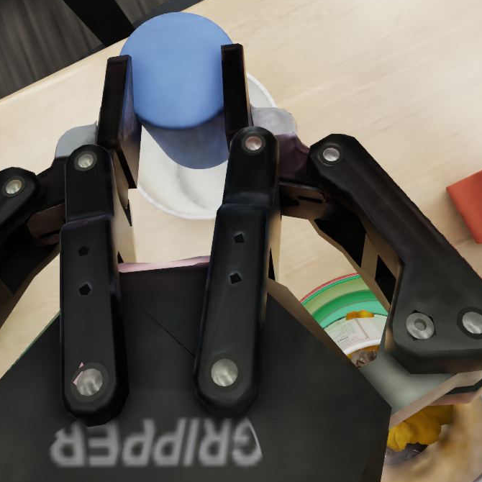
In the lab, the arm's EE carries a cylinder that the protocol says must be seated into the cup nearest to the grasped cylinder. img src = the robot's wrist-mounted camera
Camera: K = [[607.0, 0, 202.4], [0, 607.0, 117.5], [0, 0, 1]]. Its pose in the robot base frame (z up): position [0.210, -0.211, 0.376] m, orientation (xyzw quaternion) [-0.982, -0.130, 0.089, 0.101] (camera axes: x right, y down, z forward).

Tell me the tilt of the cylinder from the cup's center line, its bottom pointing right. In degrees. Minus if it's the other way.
-3

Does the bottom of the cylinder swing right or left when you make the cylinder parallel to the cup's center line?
Right

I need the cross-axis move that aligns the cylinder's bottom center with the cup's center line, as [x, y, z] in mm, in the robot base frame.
[-5.6, 0.0, 0.0]

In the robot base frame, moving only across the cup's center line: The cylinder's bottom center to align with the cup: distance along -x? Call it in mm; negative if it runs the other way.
6

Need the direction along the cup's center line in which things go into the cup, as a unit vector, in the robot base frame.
[0.00, 0.00, -1.00]

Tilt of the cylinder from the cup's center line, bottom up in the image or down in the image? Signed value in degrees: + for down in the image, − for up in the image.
1
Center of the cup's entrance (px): (201, 138)
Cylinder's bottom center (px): (200, 125)
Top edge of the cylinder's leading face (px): (200, 82)
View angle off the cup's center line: 14°
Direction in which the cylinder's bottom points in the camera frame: [0.09, 0.24, 0.97]
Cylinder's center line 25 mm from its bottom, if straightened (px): (190, 112)
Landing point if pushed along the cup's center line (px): (211, 140)
